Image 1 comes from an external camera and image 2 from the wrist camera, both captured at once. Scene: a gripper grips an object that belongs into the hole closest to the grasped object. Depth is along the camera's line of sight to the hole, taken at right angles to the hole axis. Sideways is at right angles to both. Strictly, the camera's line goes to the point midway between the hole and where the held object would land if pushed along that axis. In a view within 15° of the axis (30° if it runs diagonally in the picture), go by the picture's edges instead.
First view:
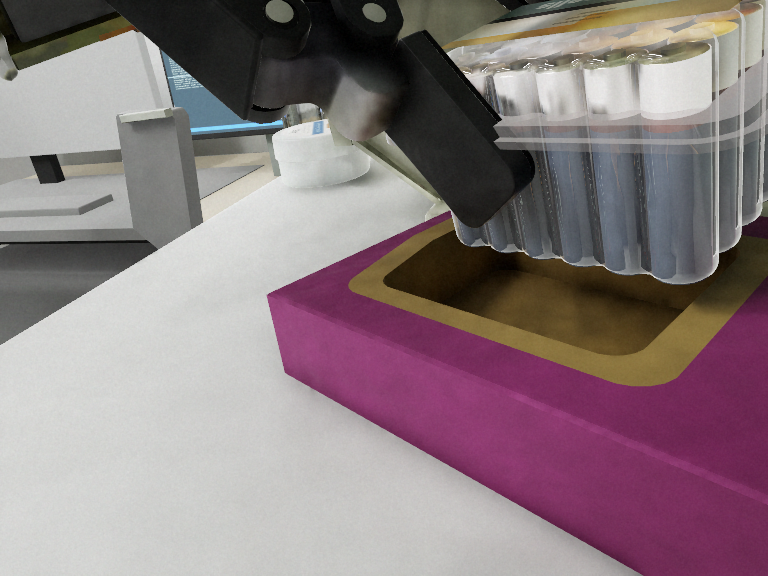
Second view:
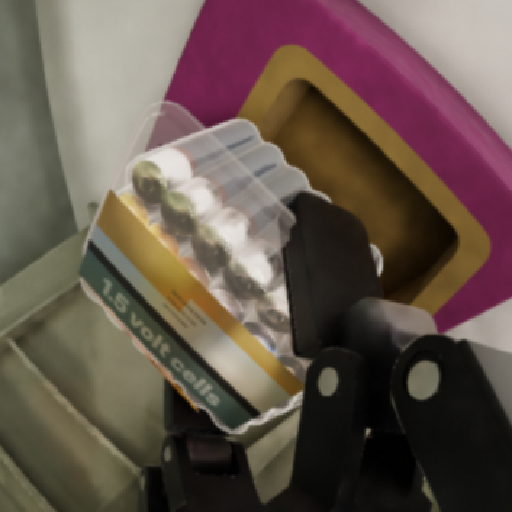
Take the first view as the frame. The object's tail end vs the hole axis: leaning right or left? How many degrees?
Left, 7°
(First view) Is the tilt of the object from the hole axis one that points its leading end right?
Yes
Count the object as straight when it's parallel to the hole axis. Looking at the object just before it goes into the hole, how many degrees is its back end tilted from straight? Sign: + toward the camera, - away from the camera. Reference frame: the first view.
+8°
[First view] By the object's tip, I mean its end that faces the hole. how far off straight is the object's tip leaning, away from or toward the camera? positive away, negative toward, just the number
+8°
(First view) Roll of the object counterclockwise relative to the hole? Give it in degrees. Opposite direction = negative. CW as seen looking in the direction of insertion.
-1
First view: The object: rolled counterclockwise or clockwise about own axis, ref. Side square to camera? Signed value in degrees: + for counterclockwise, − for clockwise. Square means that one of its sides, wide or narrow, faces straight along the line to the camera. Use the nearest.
-31
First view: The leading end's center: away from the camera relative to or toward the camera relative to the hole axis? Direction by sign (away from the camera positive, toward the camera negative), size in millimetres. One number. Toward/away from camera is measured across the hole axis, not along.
10
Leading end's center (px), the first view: (606, 206)
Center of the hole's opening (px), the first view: (544, 262)
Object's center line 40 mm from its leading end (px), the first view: (588, 33)
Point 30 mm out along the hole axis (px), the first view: (542, 137)
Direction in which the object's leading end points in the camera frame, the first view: [0.28, 0.83, 0.49]
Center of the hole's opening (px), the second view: (329, 221)
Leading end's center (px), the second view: (268, 245)
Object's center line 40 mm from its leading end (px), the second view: (193, 317)
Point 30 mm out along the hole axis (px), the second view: (272, 275)
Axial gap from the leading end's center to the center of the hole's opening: 11 mm
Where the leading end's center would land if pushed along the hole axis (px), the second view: (287, 229)
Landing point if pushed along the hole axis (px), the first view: (605, 247)
